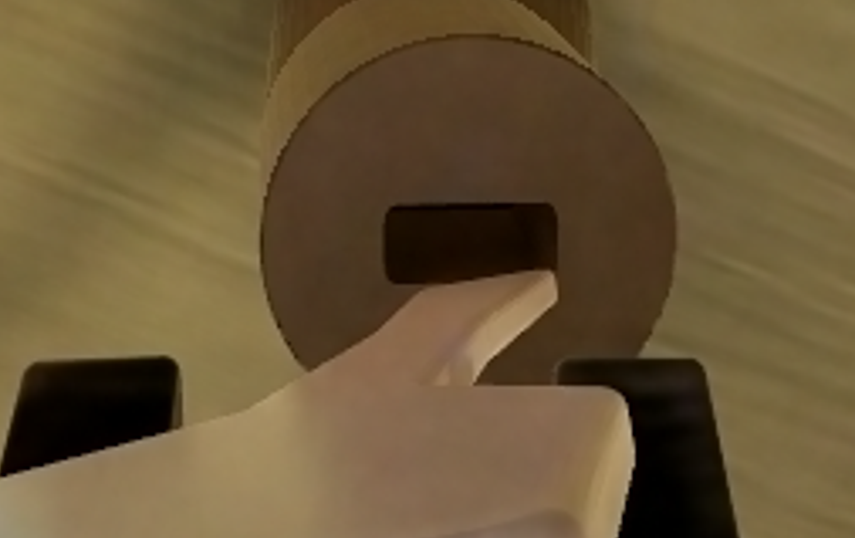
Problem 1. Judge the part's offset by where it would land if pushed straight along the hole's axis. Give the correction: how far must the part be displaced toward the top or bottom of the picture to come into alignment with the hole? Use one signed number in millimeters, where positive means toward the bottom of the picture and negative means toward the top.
-1 mm

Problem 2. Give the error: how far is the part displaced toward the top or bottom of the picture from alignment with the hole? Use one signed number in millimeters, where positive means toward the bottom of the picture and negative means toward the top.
+1 mm

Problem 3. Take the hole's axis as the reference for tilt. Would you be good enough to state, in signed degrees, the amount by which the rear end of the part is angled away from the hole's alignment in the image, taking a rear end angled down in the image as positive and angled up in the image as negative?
-11°

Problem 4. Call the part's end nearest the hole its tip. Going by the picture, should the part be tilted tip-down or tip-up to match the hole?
tip-up

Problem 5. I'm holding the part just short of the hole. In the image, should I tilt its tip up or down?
Up

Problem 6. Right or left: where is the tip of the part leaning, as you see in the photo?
right

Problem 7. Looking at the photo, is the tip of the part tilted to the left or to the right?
To the right.

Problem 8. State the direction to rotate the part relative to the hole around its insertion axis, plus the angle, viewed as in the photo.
clockwise, 9°
